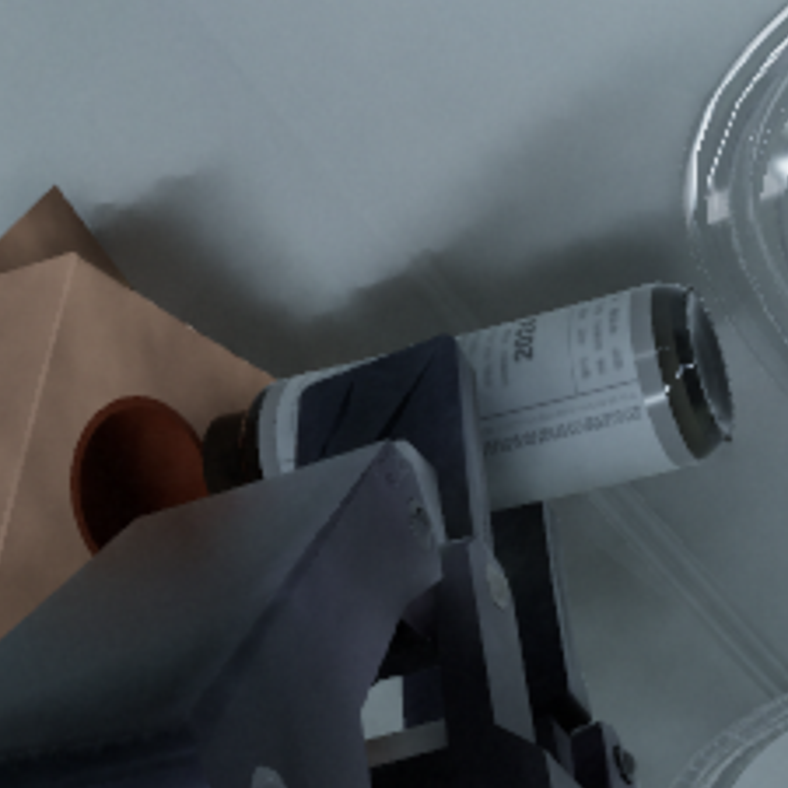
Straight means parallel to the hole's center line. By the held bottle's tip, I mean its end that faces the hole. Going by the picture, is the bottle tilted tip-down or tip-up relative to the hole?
tip-down
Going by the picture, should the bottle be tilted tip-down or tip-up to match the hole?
tip-up
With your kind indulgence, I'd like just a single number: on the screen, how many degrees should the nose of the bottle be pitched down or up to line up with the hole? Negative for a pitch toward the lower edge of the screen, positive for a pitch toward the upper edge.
+2°
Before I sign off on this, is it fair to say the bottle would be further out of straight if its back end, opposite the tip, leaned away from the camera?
Yes
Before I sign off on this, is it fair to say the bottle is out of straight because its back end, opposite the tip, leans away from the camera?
Yes
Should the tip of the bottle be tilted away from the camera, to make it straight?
Yes
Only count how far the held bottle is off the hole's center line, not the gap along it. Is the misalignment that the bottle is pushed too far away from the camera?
Yes
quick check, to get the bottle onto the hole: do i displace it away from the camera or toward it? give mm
toward the camera, 13.4 mm
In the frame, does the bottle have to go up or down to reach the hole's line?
It has to go down in the frame.
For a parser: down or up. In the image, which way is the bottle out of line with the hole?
up
